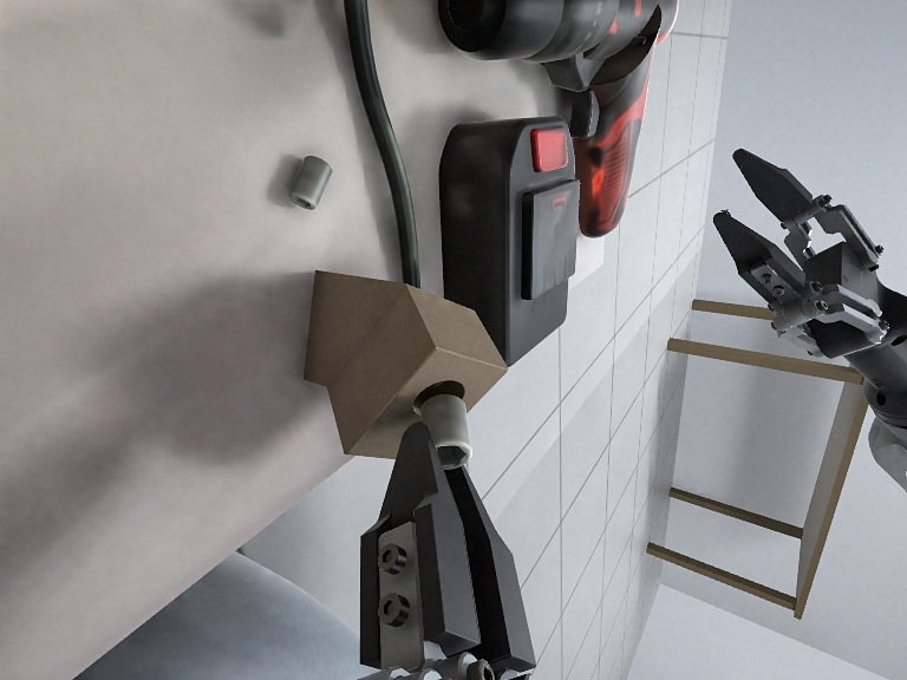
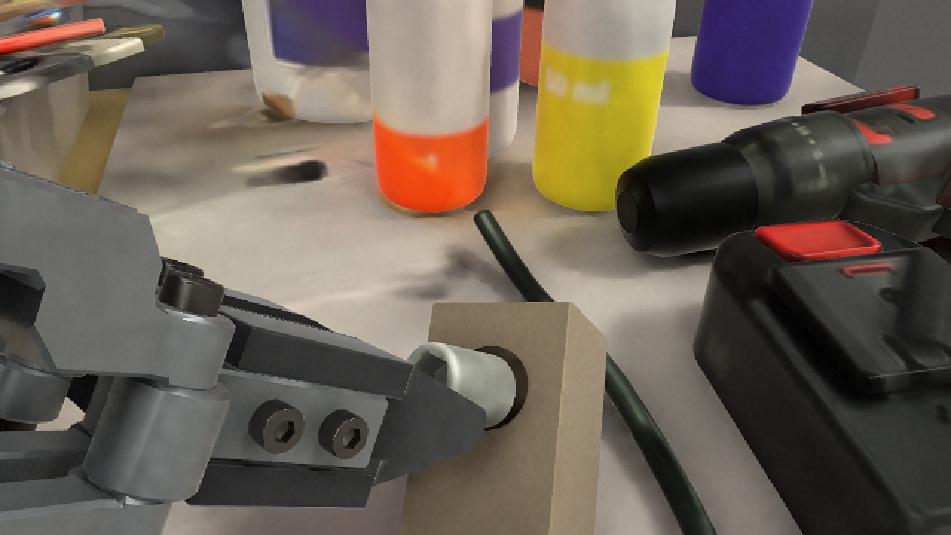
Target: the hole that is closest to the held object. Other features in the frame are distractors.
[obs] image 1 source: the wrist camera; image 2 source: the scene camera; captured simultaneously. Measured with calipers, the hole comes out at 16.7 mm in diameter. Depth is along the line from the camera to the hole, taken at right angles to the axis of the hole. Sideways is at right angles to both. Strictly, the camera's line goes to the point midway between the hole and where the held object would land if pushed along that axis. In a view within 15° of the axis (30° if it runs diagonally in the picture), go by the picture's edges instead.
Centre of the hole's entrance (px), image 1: x=439, y=399
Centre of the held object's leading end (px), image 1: x=443, y=407
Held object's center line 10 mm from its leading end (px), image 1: x=445, y=434
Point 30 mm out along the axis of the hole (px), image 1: x=477, y=484
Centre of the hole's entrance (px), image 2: x=487, y=387
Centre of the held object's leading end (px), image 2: x=488, y=390
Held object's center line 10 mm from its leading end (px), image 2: x=454, y=385
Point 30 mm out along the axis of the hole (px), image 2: x=415, y=348
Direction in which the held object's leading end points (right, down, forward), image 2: [0.63, 0.23, 0.74]
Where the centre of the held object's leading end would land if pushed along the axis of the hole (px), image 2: x=493, y=393
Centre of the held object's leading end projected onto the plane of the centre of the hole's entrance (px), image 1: x=440, y=402
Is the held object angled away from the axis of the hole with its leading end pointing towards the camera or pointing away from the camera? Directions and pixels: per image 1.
Away
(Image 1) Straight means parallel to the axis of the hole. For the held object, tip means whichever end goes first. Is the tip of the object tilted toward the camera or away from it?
away
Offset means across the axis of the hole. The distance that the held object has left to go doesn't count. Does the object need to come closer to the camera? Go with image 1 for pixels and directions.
Yes.
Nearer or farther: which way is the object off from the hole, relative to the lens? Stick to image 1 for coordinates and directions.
Farther
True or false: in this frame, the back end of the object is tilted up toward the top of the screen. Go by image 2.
False
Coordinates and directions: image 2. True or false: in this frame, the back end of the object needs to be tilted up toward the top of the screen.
True
